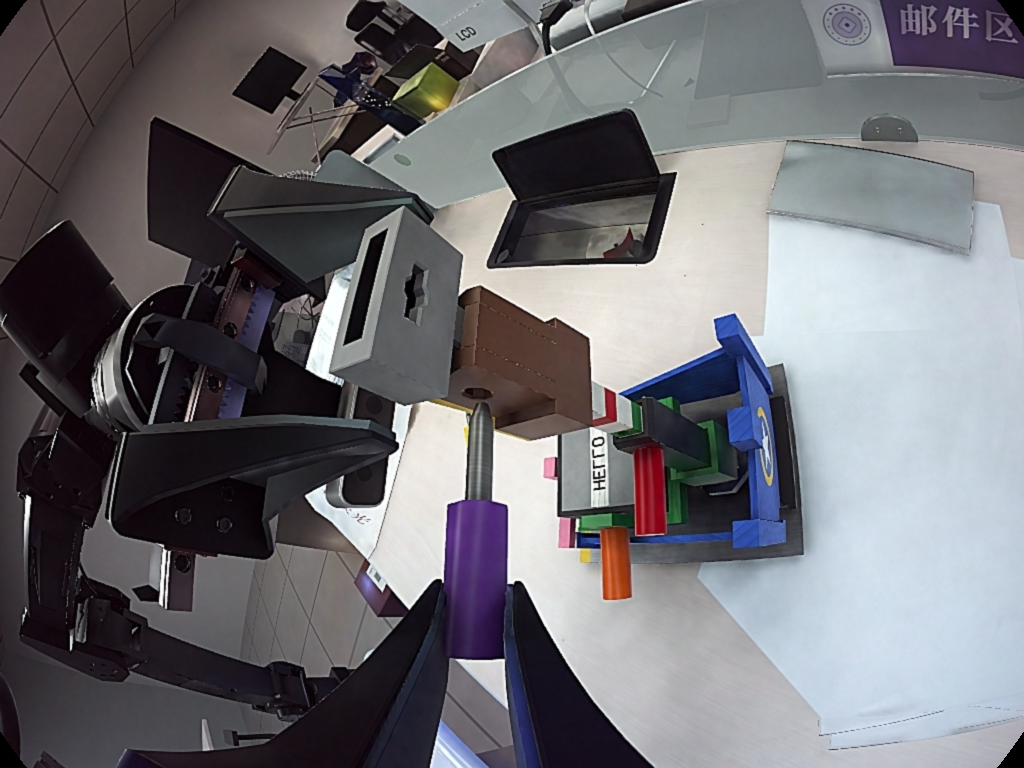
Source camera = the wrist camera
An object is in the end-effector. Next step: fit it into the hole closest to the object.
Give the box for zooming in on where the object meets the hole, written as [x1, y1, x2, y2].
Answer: [410, 360, 570, 520]
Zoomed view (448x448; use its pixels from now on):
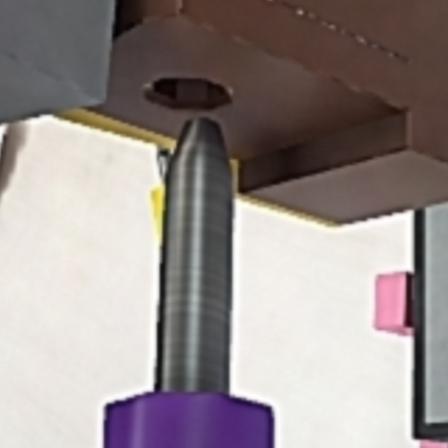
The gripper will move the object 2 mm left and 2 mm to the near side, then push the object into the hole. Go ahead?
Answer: Not yet. Tilt the object's rear end 9 deg to the far side, pivoting on its leading end. Then make that move, and guide it straight in.
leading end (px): (201, 124)
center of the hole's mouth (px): (187, 93)
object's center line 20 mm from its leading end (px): (194, 310)
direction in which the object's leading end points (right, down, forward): [0.00, -0.85, 0.52]
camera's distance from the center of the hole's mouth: 12.1 cm
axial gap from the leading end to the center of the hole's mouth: 3 mm
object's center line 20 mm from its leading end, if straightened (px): (190, 319)
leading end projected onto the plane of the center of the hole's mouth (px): (203, 100)
